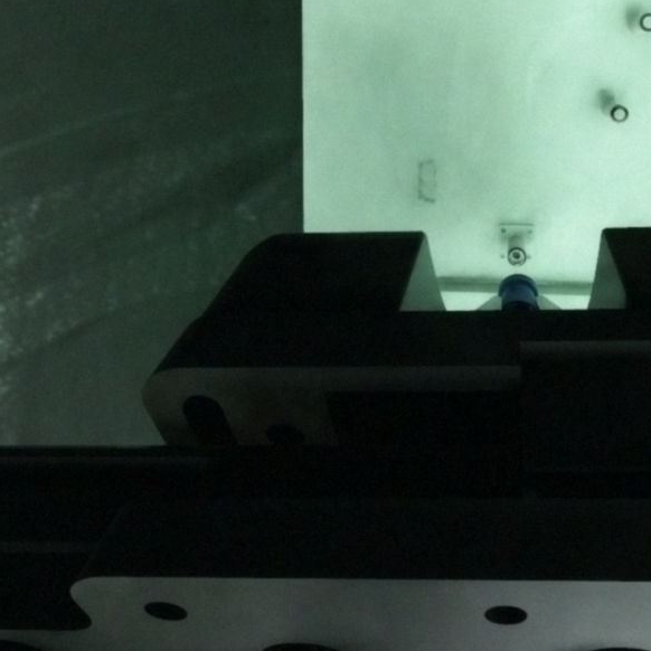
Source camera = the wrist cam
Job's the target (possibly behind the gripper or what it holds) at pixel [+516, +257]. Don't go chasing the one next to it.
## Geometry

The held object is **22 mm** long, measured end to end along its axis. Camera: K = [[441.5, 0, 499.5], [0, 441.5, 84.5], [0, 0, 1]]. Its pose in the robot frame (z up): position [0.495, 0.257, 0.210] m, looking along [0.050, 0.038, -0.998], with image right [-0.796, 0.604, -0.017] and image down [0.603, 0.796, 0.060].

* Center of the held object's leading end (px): [518, 291]
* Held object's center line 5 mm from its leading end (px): [518, 300]
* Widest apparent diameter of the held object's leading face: 40 px
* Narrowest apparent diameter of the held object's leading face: 37 px
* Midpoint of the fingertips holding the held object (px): [516, 306]
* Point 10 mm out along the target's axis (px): [517, 268]
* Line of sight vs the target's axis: 25°
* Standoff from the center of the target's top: 35.6 mm
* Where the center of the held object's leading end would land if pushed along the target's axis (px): [516, 248]
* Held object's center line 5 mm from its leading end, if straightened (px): [518, 299]

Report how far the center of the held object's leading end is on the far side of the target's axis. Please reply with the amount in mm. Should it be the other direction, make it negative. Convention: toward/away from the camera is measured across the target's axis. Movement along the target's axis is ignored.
-4.0

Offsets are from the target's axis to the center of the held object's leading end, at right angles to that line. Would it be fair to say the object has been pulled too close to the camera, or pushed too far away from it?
pulled

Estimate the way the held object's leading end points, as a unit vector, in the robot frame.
[-0.06, -0.06, -1.00]

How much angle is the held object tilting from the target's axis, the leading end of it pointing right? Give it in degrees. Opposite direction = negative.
1

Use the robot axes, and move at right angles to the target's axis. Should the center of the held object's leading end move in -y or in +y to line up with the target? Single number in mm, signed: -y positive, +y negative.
-3.4

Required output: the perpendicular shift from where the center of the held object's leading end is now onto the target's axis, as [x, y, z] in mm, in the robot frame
[2.2, 3.4, 0.0]

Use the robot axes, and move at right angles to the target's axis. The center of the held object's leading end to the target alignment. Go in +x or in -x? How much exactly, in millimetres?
+x, 2.2 mm
